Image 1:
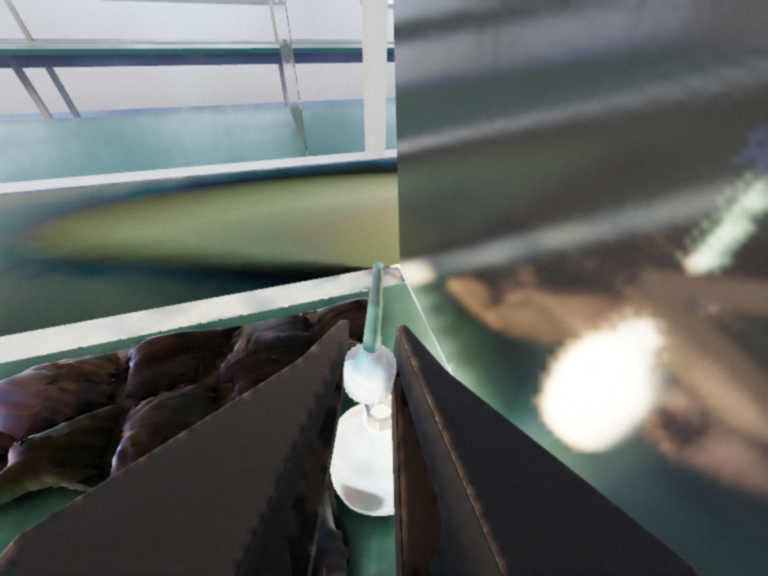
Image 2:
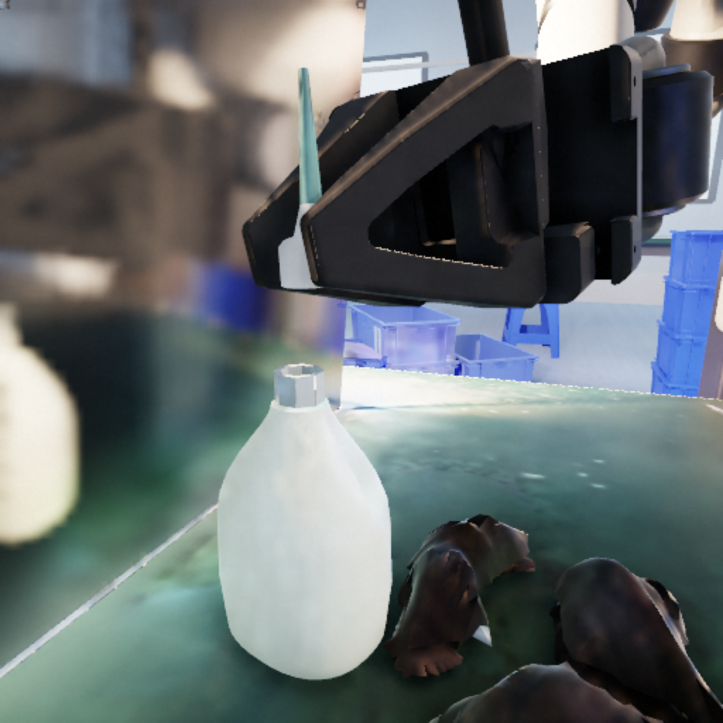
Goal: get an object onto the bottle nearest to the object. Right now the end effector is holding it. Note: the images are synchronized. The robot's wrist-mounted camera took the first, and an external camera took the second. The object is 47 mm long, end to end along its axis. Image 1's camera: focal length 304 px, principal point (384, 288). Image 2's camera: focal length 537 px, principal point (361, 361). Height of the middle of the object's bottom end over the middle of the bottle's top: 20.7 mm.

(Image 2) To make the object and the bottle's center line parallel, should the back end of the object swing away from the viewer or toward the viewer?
toward
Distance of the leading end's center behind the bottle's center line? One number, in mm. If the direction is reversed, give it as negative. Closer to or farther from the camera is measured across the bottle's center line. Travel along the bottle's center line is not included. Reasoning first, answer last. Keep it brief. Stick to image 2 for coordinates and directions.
Image 2: leading end at (316, 286), bottle at (299, 370)
Image 1: leading end at (368, 380), bottle at (381, 406)
Let g be the gap along the axis, d the offset away from image 2's camera, and s the offset to the right in image 2
s ≈ 4.6 mm
In image 2 it looks 19.7 mm out along the axis: 0.96 g + 0.27 d = 19.7
In image 1 it looks 7.4 mm out along the axis: 0.46 g - 0.65 d - 0.61 s = 7.4
Solving: g = 20.8 mm, d = -1.0 mm
=> -1.0
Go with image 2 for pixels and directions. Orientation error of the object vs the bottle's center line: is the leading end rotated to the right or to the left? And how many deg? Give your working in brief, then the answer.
Leading end at (316, 286)
30 mm back along its center line: (308, 150)
If it were straight, that would be at (313, 149)
The difference has a component of 5.4 px to the left
At about 4.53 px/mm, that's 5.4 / 4.53 = 1.2 mm
Its back end leans asin(1.2 / 30) = 2° that way, so its leading end points to the right
=> right, 2°
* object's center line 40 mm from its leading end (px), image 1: (376, 287)
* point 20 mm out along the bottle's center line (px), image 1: (381, 375)
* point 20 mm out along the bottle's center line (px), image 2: (296, 288)
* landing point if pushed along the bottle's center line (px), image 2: (318, 371)
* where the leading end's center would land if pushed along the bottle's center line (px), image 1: (369, 412)
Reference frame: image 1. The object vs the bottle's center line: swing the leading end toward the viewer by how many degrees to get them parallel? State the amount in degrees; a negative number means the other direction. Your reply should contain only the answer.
+1
